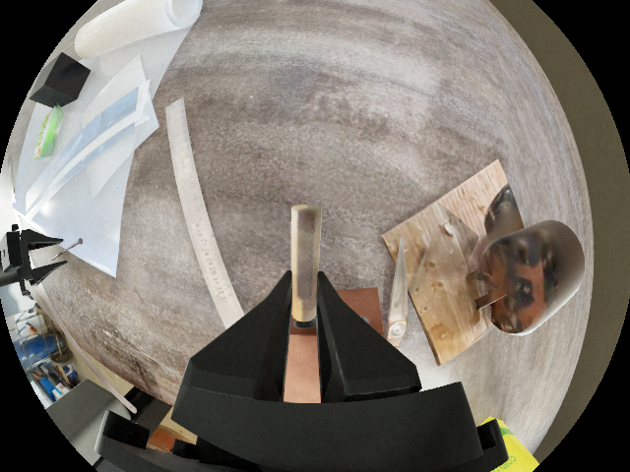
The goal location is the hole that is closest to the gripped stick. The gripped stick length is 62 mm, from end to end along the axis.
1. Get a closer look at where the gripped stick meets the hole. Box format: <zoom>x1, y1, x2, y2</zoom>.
<zoom>210, 200, 370, 360</zoom>
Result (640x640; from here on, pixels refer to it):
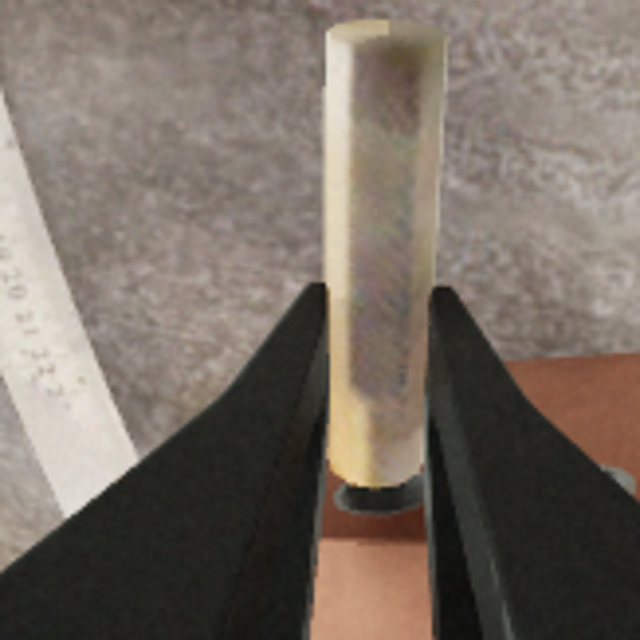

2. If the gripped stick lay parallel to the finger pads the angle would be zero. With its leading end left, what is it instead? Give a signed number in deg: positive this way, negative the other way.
0

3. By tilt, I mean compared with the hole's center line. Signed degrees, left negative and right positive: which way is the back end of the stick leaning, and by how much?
+7°

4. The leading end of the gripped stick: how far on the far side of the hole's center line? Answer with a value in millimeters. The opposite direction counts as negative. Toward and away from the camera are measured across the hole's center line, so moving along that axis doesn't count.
-8.0

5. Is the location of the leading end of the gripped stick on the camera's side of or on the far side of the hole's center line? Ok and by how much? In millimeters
camera's side, 8.0 mm

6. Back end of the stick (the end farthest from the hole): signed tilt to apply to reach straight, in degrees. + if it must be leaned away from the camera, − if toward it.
18°

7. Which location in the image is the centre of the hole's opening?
(386, 491)

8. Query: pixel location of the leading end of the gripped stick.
(375, 456)

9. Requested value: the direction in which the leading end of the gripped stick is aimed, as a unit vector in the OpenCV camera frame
[-0.04, 0.93, 0.36]

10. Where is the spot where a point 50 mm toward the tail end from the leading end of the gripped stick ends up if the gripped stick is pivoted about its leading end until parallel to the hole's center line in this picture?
(330, 112)

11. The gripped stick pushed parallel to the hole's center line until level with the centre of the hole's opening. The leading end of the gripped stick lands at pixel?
(384, 515)

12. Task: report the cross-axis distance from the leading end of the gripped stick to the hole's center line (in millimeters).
8.0 mm
